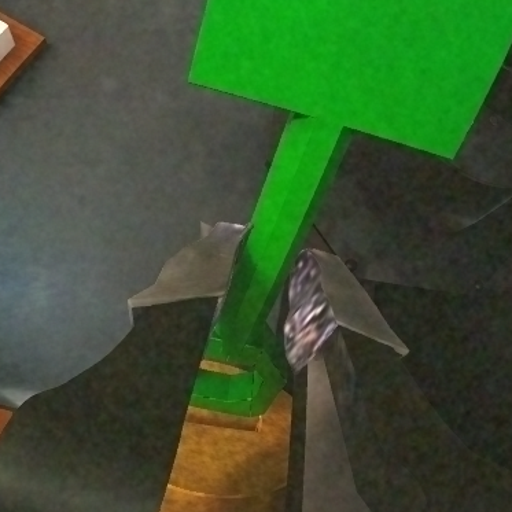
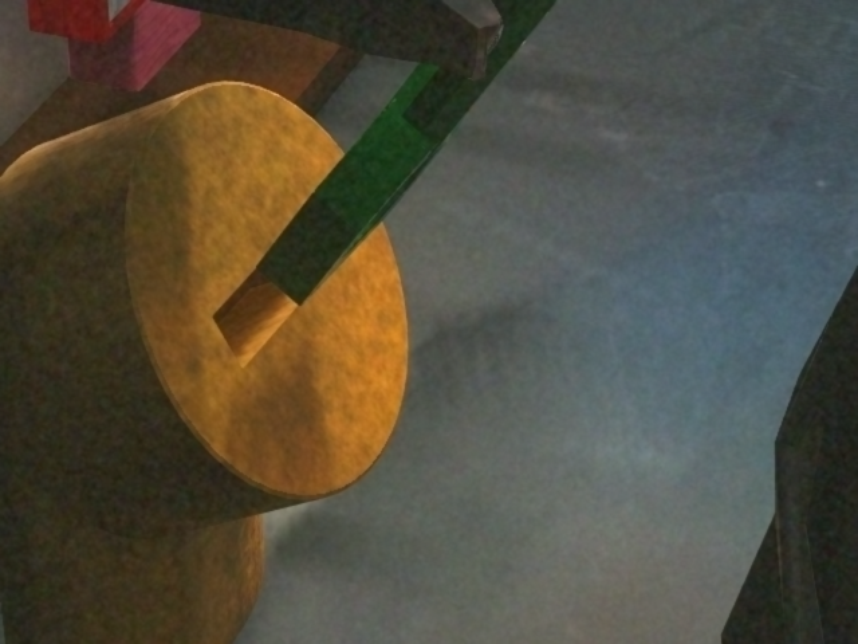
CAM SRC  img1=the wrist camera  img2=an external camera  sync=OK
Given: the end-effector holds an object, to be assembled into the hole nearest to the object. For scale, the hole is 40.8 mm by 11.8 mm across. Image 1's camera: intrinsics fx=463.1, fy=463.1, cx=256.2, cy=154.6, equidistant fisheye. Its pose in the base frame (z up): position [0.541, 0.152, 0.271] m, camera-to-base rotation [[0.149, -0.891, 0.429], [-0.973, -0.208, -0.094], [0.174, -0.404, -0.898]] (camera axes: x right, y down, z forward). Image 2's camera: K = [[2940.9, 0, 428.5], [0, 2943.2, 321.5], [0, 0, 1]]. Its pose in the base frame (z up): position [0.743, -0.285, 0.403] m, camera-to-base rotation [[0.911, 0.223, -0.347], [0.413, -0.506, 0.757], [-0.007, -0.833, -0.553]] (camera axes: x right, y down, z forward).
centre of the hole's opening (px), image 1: (207, 415)
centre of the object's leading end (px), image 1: (205, 395)
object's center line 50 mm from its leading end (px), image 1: (242, 312)
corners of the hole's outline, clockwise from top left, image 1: (154, 396), (261, 413), (263, 432), (150, 415)
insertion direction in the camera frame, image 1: [-0.22, 0.97, 0.08]
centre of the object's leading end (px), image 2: (319, 245)
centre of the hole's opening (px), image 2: (276, 288)
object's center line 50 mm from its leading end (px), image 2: (445, 86)
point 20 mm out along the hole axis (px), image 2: (356, 263)
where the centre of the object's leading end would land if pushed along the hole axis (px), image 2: (271, 260)
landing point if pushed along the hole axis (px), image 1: (199, 422)

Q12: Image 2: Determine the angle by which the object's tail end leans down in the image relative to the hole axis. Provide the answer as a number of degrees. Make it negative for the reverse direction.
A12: -23.9

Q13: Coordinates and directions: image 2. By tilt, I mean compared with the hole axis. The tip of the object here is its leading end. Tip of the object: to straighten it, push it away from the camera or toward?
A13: Toward

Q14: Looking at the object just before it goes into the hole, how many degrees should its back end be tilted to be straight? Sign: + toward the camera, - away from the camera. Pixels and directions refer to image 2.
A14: -12.5°

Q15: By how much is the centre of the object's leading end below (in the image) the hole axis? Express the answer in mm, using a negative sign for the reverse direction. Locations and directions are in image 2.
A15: -5.4

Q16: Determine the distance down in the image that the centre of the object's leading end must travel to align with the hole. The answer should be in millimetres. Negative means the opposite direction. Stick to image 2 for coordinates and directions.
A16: 5.4
